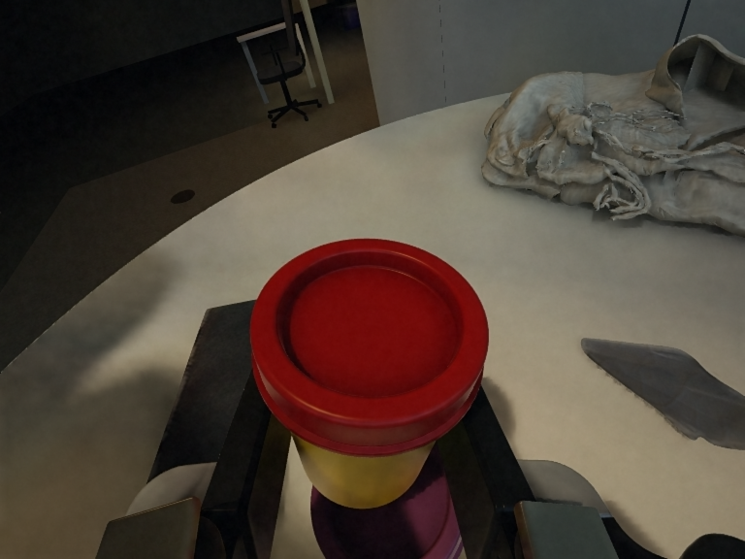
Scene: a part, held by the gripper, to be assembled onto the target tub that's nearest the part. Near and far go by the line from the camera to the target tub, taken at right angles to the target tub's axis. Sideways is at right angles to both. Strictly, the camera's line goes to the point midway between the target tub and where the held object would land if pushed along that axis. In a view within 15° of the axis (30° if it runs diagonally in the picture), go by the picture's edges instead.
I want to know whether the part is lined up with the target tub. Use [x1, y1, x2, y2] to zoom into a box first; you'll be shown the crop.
[170, 189, 540, 559]
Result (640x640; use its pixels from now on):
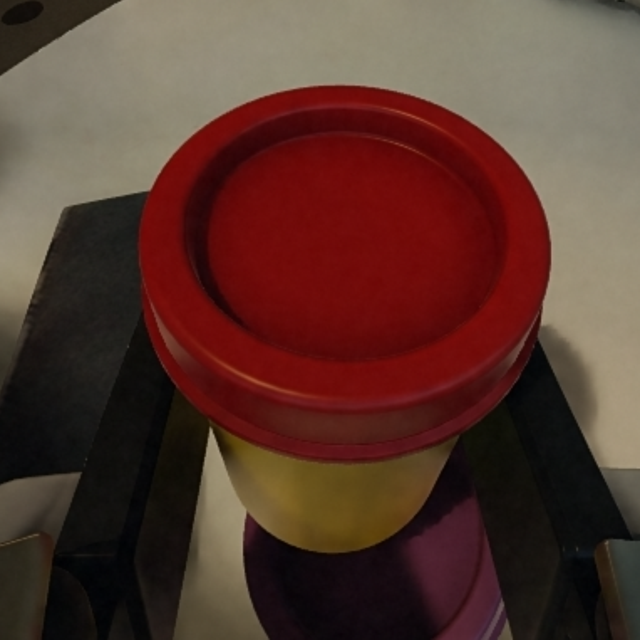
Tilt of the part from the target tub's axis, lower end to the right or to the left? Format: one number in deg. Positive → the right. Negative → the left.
-12
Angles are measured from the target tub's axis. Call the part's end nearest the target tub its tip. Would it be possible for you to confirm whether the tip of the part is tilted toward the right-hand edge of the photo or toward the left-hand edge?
It is tilted toward the left-hand edge.
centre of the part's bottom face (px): (333, 430)
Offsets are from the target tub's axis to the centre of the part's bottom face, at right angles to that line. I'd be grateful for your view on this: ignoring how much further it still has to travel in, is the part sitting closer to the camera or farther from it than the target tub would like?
farther
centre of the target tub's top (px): (371, 519)
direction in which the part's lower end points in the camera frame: [-0.04, 0.71, 0.70]
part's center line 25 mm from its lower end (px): (338, 357)
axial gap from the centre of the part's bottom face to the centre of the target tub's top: 16 mm
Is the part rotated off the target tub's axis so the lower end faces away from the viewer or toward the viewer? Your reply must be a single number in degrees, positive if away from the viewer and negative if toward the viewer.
8
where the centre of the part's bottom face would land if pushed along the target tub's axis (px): (352, 466)
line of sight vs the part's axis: 22 deg
